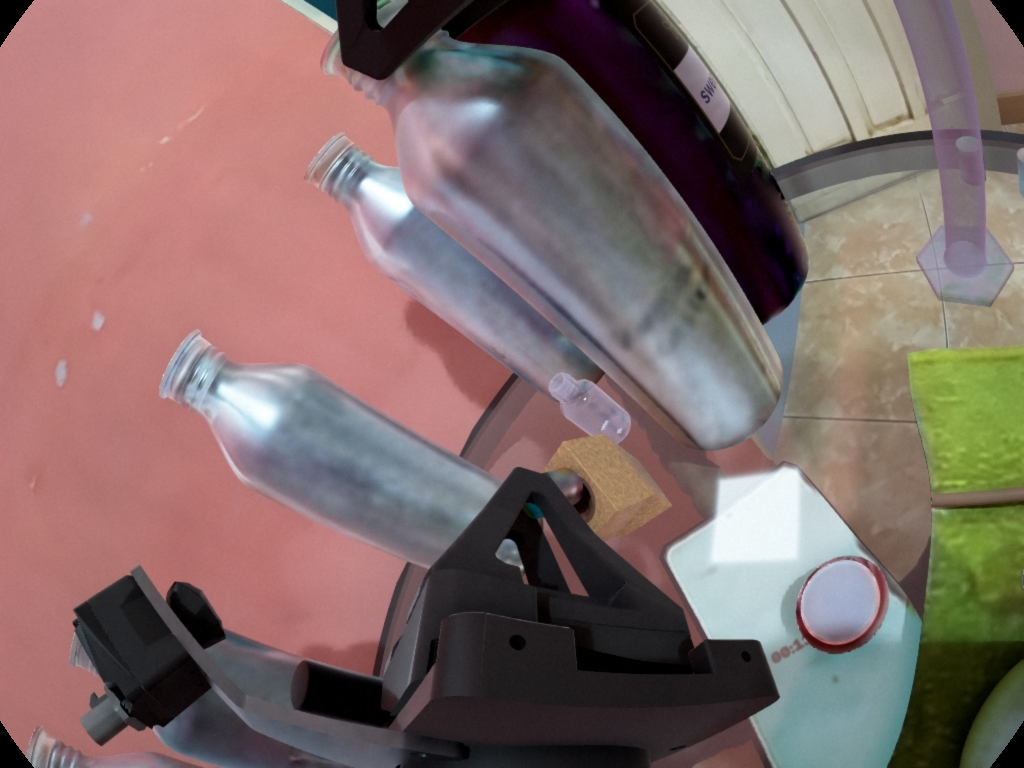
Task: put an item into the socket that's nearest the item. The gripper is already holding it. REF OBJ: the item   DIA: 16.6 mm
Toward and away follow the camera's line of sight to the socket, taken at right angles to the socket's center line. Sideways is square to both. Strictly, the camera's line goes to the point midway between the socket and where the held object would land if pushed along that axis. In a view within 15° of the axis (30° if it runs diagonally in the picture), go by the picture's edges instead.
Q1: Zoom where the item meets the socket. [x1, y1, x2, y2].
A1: [510, 410, 630, 530]
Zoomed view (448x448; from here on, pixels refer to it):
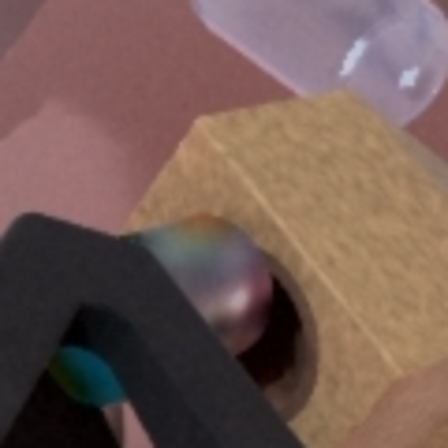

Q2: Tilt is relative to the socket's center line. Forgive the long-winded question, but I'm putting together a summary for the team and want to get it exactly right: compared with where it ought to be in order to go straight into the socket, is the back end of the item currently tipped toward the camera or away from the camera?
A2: Toward

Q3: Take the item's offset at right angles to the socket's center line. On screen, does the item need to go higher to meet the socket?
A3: No

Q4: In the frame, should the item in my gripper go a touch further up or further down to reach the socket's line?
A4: down
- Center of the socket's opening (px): [241, 337]
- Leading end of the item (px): [210, 286]
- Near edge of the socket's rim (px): [300, 319]
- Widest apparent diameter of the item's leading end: 146 px
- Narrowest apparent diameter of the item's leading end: 117 px
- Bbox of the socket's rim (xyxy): [181, 257, 305, 416]
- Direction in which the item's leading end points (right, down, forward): [0.67, -0.02, 0.74]
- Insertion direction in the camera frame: [0.76, -0.03, 0.65]
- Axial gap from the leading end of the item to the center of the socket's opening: 3.2 mm
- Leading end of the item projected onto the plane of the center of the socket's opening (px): [228, 280]
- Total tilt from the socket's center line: 8 deg
